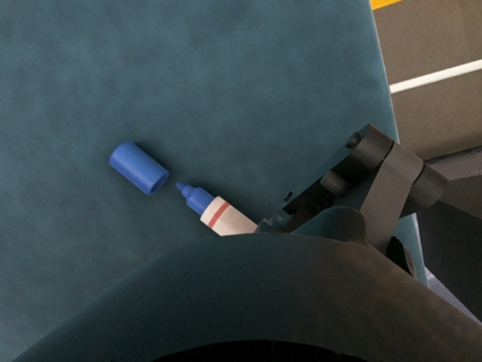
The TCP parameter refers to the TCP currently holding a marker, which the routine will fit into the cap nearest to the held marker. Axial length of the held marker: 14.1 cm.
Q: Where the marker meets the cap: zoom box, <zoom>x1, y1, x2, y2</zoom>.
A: <zoom>140, 130, 240, 230</zoom>
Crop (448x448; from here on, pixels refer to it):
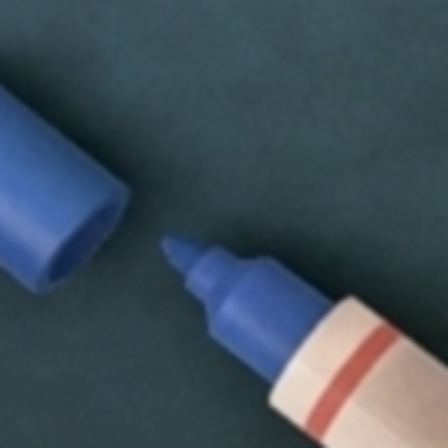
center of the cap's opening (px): (84, 242)
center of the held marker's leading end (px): (164, 237)
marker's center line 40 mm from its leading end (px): (396, 414)
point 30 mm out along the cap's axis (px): (253, 379)
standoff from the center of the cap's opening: 8.3 mm
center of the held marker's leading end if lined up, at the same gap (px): (131, 280)

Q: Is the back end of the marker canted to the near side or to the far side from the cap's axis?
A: near side

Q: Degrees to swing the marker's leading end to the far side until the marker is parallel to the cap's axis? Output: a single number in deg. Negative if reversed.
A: -7

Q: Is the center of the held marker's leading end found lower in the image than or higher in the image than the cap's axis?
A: higher

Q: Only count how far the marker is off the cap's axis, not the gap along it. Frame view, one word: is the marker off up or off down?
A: up
